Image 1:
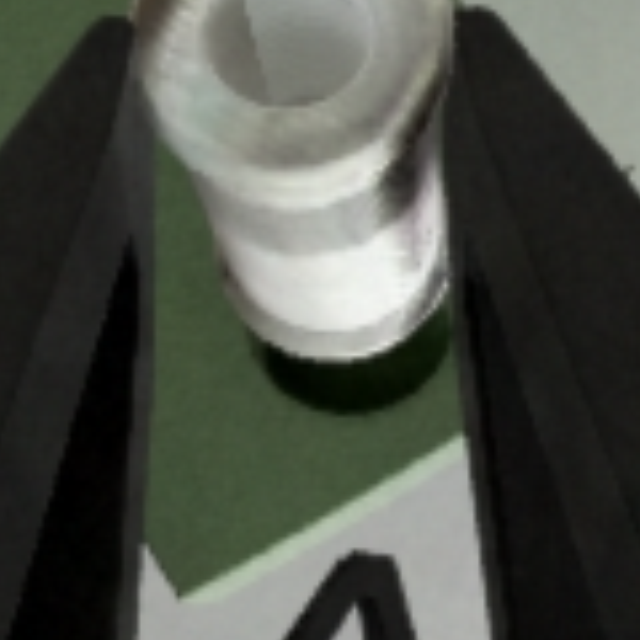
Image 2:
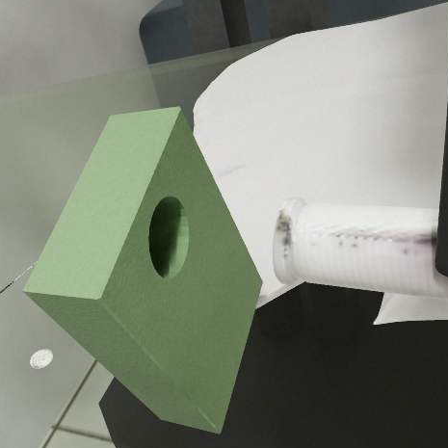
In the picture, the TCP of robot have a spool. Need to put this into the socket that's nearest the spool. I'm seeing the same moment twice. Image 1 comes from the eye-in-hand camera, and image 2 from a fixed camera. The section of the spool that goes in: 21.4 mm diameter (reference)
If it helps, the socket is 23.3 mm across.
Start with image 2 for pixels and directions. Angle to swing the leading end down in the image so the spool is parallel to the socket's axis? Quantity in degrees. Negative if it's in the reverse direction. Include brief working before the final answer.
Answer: Leading end at (284, 240)
30 mm back along its center line: (424, 251)
If it were straight, that would be at (425, 244)
The difference has a component of 7.3 px down in the image
At about 4.64 px/mm, that's 7.3 / 4.64 = 1.6 mm
Its back end leans asin(1.6 / 30) = 3° that way, so its leading end points up in the image
Answer: 3
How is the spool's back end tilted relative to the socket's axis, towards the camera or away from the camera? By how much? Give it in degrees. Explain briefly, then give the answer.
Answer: If it were straight, the spool would be seen about 73° from end-on
It's seen about 75° from end-on
Its back end leans 75 - 73 = 2° away from the camera, so its leading end points towards the camera
Answer: away, 2°
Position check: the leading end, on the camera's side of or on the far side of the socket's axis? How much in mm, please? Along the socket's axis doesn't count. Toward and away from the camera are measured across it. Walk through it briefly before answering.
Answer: Leading end at (284, 240), socket at (170, 237)
Gap along the axis ≈ 32.4 mm
Pushed straight in, it lands at (169, 237)
Its miss has a component of 0.9 px towards the camera
Scale that way ≈ 1.72 px/mm
Offset = 0.9 / 1.72 = 0.5 mm
Answer: camera's side, 0.5 mm
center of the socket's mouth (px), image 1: (349, 313)
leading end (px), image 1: (335, 249)
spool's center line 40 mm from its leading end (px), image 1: (293, 86)
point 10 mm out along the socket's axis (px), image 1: (344, 296)
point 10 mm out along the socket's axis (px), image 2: (202, 238)
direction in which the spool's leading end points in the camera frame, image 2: [-0.83, -0.11, 0.54]
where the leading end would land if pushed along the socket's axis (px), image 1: (353, 314)
